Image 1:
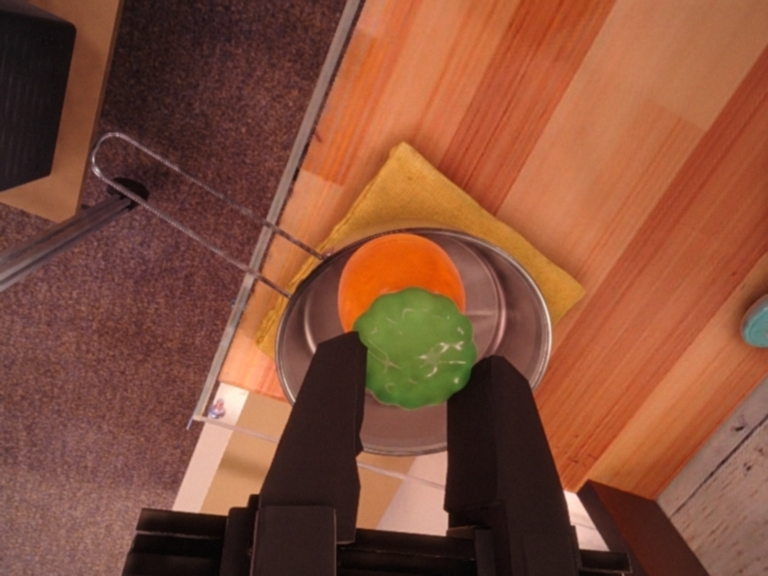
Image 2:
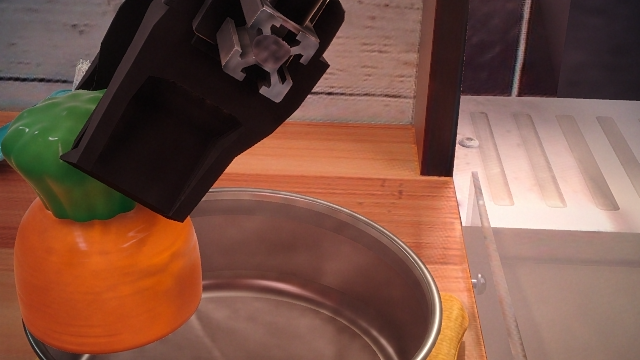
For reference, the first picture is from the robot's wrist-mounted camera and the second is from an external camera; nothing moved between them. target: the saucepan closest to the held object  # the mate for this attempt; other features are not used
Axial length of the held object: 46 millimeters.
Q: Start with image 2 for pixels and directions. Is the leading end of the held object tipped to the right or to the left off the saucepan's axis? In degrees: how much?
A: 2 deg right
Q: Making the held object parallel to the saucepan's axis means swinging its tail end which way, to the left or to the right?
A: right
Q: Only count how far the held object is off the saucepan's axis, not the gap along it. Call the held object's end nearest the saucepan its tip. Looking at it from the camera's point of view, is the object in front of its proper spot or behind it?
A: front
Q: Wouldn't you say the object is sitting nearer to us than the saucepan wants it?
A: Yes
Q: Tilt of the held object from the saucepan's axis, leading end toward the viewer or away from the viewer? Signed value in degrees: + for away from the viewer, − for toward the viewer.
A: 2
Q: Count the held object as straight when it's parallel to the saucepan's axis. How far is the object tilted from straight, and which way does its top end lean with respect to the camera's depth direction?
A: 2 degrees, top end toward the camera
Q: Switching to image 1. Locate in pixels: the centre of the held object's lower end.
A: (399, 291)
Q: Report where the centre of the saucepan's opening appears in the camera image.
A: (415, 357)
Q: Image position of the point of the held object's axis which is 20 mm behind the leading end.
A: (405, 319)
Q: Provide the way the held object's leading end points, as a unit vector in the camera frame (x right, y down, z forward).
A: [-0.05, -0.37, 0.93]
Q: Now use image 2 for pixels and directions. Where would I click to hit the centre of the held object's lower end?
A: (113, 300)
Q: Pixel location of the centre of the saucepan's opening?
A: (236, 287)
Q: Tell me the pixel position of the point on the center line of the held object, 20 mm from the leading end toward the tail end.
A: (103, 219)
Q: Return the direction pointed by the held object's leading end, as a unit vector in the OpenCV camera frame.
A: [0.00, 0.87, 0.49]
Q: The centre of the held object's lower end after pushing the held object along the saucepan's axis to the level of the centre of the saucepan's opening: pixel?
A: (115, 330)
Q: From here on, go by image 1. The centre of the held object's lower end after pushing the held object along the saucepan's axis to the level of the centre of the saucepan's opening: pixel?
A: (396, 280)
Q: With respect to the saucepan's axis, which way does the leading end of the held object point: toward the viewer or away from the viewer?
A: away
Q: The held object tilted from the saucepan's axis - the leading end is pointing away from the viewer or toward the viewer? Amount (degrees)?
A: 3 deg away
